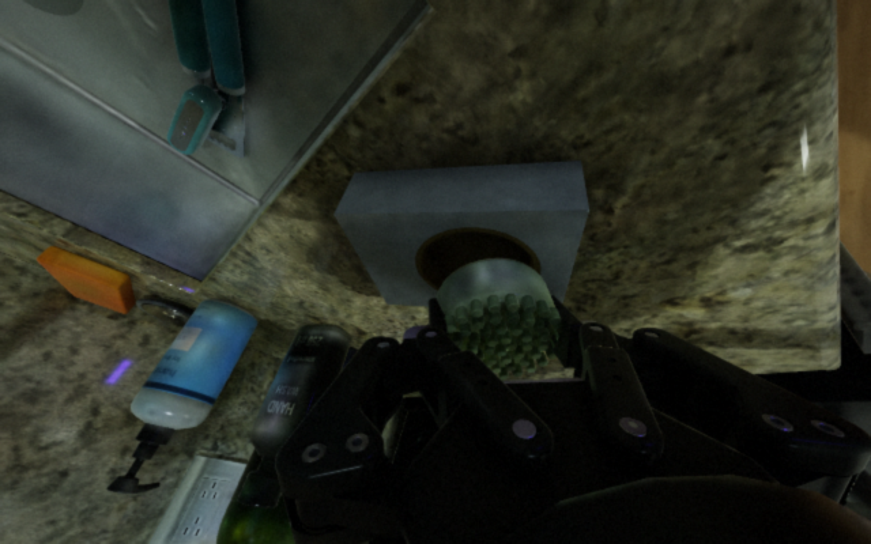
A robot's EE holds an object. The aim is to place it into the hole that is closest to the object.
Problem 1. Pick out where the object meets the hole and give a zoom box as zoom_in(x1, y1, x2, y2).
zoom_in(370, 180, 600, 410)
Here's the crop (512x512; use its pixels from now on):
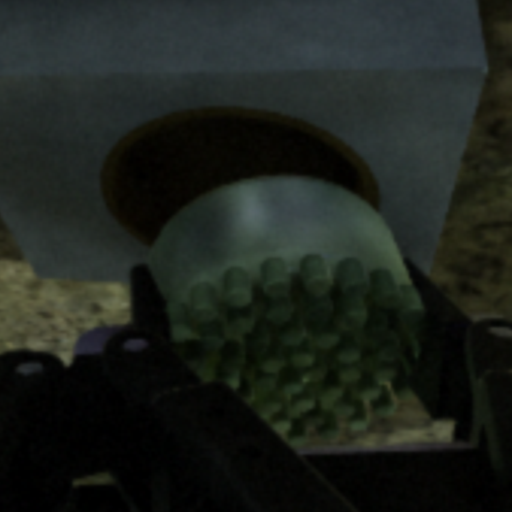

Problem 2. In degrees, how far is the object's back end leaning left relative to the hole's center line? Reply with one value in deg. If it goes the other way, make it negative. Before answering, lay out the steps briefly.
Leading end at (264, 259)
30 mm back along its center line: (286, 359)
If it were straight, that would be at (255, 371)
The difference has a component of 28.5 px right
At about 4.54 px/mm, that's 28.5 / 4.54 = 6.3 mm
Its back end leans asin(6.3 / 30) = 12° that way, so its leading end points left
Answer: -12

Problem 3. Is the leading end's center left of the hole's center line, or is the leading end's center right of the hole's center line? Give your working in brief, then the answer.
Leading end at (264, 259), hole at (235, 203)
Gap along the axis ≈ 7.6 mm
Pushed straight in, it lands at (266, 234)
Its miss has a component of 34.1 px right
Scale that way ≈ 4.0 px/mm
Offset = 34.1 / 4.0 = 8.5 mm
Answer: Right

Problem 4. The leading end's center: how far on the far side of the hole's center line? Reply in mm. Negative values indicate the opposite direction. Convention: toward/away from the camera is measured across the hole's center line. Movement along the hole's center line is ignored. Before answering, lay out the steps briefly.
Leading end at (264, 259), hole at (235, 203)
Gap along the axis ≈ 7.6 mm
Pushed straight in, it lands at (266, 234)
Its miss has a component of 28.1 px farther from the camera
Scale that way ≈ 2.26 px/mm
Offset = 28.1 / 2.26 = 12.4 mm
Answer: 12.4

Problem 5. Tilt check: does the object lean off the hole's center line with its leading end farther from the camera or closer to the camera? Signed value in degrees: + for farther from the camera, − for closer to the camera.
12

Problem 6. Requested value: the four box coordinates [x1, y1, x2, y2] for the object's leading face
[149, 170, 381, 330]

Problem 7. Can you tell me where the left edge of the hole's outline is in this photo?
(111, 191)

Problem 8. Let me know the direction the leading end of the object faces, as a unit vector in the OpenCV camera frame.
[-0.03, -0.67, 0.74]

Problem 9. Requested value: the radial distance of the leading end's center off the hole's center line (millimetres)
15.1 mm
